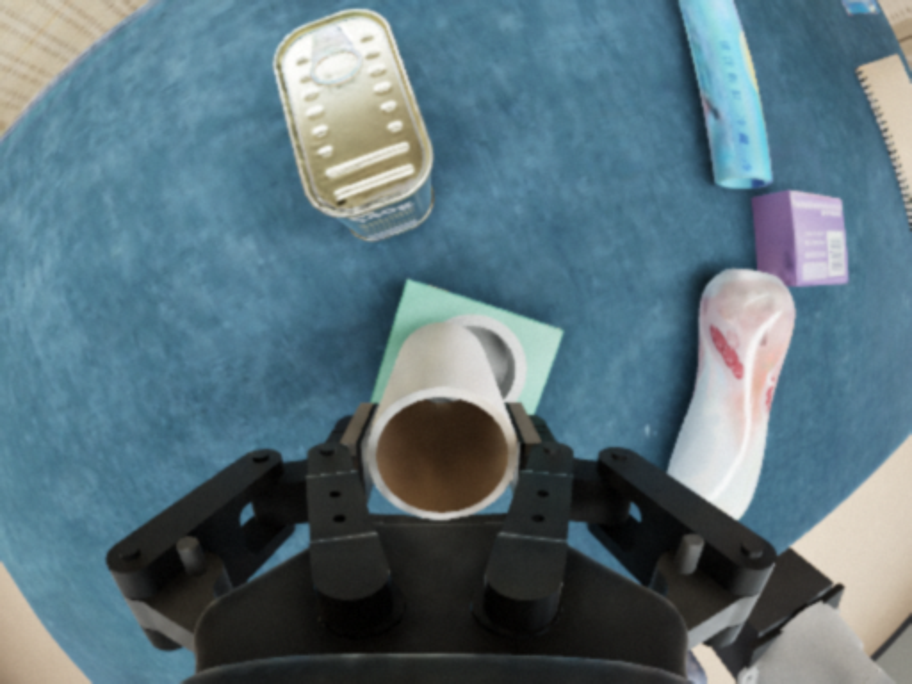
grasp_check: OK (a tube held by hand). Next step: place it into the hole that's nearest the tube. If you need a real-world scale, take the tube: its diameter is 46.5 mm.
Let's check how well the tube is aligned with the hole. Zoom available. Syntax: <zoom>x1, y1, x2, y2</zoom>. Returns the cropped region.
<zoom>290, 270, 530, 510</zoom>
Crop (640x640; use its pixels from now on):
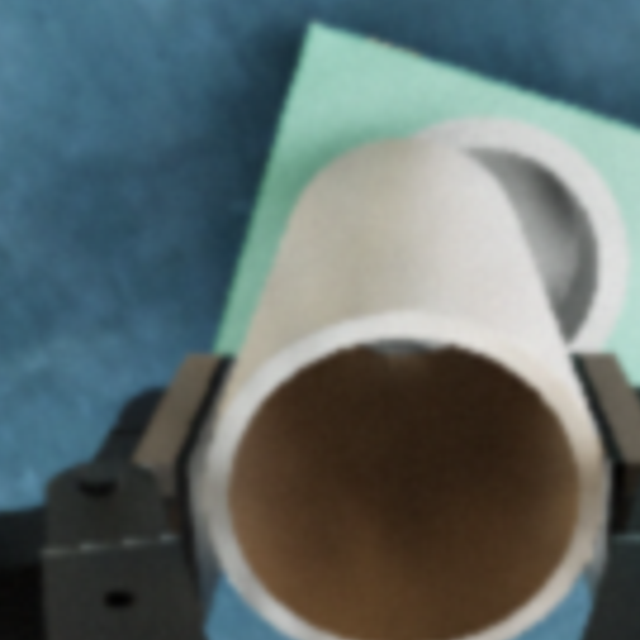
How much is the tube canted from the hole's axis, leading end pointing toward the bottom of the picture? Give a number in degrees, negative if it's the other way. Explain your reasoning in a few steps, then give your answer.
Leading end at x=403, y=257
50 mm back along its center line: x=403, y=353
If it were straight, that would be at x=411, y=324
The difference has a component of 29.0 px toward the bottom of the picture
At about 6.45 px/mm, that's 29.0 / 6.45 = 4.5 mm
Its back end leans asin(4.5 / 50) = 5° that way, so its leading end points toward the top of the picture
Final answer: -5
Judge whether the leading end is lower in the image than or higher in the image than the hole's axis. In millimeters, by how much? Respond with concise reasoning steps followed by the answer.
Leading end at x=403, y=257, hole at x=480, y=270
Gap along the axis ≈ 6.2 mm
Pushed straight in, it lands at x=402, y=251
Its miss has a component of 20.6 px toward the top of the picture
Scale that way ≈ 4.96 px/mm
Offset = 20.6 / 4.96 = 4.2 mm
Final answer: Higher, 4.2 mm
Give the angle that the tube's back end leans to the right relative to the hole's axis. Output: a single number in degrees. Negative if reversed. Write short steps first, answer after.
Leading end at x=403, y=257
50 mm back along its center line: x=403, y=353
If it were straight, that would be at x=411, y=324
The difference has a component of 8.2 px to the left
At about 6.67 px/mm, that's 8.2 / 6.67 = 1.2 mm
Its back end leans asin(1.2 / 50) = 1° that way, so its leading end points to the right
Final answer: -1
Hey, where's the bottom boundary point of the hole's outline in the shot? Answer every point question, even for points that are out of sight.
x=479, y=388
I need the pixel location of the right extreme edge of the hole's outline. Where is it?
x=600, y=268
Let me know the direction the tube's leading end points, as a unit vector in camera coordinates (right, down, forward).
[-0.03, -0.23, 0.97]
